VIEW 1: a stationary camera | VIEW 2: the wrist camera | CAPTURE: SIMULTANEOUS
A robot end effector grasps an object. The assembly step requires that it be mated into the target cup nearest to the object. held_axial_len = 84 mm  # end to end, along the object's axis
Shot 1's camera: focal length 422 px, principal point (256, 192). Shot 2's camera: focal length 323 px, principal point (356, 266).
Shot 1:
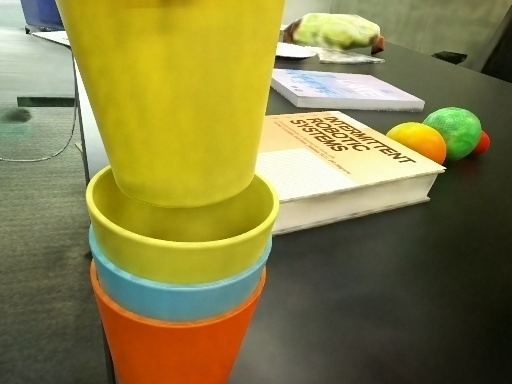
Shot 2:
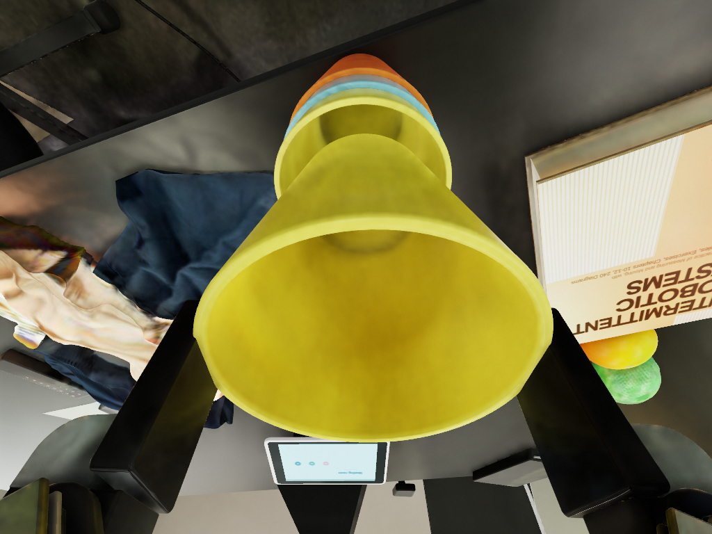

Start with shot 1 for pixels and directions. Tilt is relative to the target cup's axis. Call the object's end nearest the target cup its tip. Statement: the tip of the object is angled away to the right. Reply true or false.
true
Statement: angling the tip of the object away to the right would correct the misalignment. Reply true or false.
false
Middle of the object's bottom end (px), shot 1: (186, 175)
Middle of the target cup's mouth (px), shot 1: (186, 189)
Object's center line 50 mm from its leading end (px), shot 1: (178, 49)
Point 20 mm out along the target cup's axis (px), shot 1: (189, 145)
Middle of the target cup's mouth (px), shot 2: (362, 191)
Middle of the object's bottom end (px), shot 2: (364, 199)
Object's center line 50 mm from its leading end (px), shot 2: (366, 272)
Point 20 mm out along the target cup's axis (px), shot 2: (363, 218)
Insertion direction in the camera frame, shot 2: [0.00, -0.71, 0.70]
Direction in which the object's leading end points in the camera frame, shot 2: [0.00, -0.62, 0.78]
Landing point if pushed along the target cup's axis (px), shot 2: (363, 191)
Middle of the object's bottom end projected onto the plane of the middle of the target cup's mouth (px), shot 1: (185, 189)
